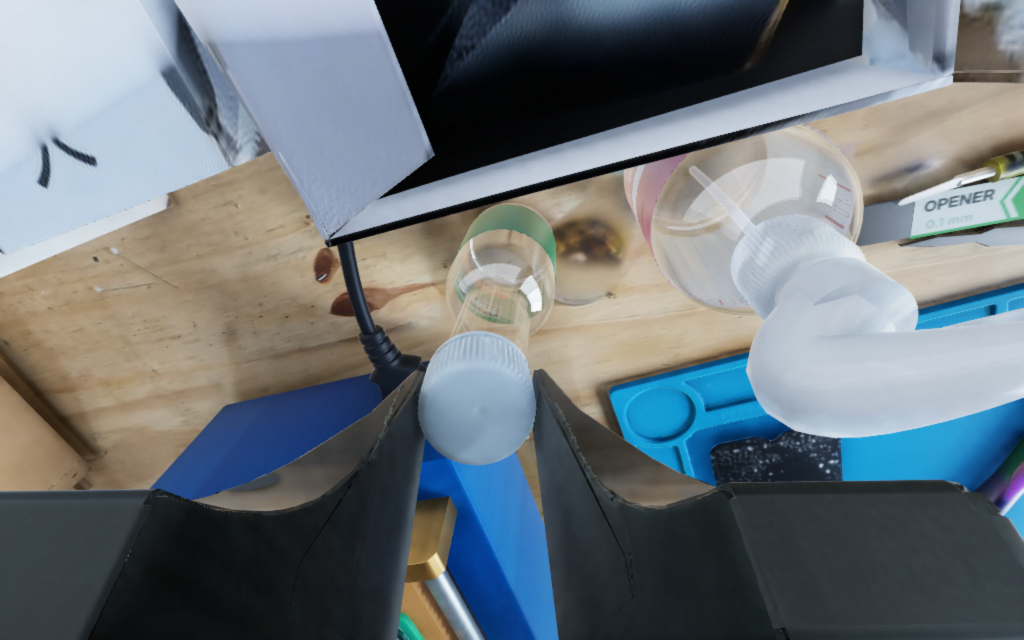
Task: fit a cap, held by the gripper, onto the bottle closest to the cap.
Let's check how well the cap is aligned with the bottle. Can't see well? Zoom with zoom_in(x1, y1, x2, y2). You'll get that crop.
zoom_in(380, 290, 610, 520)
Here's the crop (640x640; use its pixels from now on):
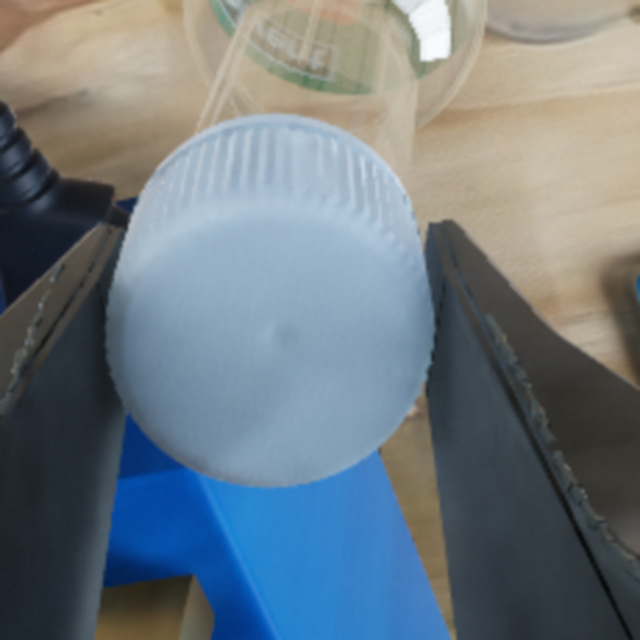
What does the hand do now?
Tilt the cap's rear end 3.7 degrees left and 14.8 degrees away from the camera, pivoting on its leading end. Then guide it straight on.
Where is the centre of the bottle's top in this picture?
x=298, y=155
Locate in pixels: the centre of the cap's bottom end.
x=274, y=251
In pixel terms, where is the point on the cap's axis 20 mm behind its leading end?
x=270, y=332
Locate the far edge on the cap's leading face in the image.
x=248, y=381
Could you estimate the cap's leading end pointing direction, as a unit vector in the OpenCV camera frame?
[-0.04, -0.27, 0.96]
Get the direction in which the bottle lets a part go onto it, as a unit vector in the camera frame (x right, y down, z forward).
[0.07, -0.49, 0.87]
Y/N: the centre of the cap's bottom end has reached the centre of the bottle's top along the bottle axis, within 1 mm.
No
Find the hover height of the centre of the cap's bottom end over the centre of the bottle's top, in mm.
18.6 mm
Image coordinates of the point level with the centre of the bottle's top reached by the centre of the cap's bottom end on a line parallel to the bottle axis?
x=294, y=161
